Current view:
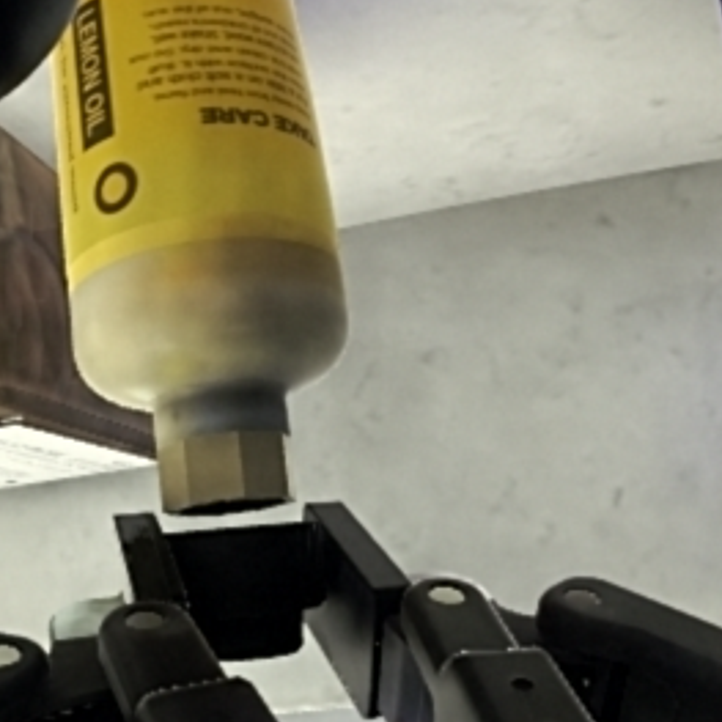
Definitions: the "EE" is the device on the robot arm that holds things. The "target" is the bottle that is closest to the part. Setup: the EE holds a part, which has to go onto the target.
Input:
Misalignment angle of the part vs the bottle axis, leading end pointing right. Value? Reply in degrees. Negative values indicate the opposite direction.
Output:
1
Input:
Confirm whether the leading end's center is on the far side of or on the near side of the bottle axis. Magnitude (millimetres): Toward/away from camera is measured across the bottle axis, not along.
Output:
Hard to tell from this view: somewhere between 4.0 mm to the near side and 11.0 mm to the far side. I'd look again from closer, or from another side.
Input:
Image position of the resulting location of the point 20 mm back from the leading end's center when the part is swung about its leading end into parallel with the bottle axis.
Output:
(248,651)
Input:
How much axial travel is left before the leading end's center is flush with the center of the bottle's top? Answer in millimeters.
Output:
3.3 mm
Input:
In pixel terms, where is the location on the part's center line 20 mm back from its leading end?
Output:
(245,651)
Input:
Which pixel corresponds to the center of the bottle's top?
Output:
(230,507)
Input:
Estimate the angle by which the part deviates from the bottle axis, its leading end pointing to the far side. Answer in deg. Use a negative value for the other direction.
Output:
-5
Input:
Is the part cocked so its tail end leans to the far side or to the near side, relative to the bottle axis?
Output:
Far side
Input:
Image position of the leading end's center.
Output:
(236,527)
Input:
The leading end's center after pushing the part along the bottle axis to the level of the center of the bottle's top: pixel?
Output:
(234,507)
